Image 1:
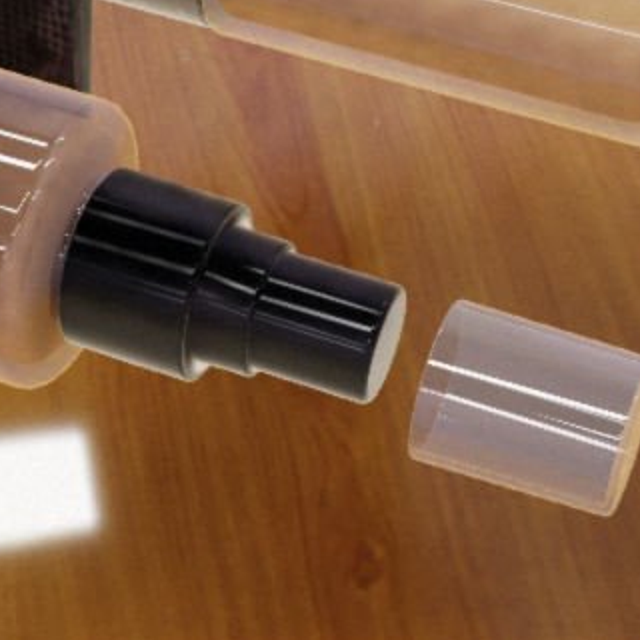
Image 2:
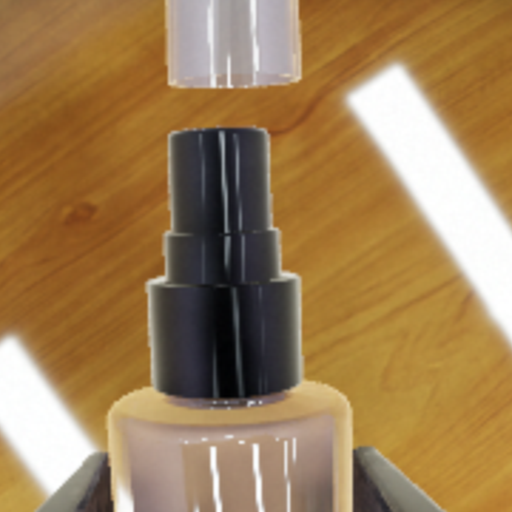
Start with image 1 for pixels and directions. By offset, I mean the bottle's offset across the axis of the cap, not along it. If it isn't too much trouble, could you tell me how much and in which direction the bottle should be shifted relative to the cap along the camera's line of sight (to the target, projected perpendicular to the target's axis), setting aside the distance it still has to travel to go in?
1.9 mm toward the camera

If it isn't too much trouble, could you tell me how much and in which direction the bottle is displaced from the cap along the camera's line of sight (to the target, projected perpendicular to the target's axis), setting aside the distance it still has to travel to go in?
1.9 mm away from the camera

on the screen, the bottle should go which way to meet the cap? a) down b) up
a

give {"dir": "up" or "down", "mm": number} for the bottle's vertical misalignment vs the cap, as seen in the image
{"dir": "up", "mm": 2.0}
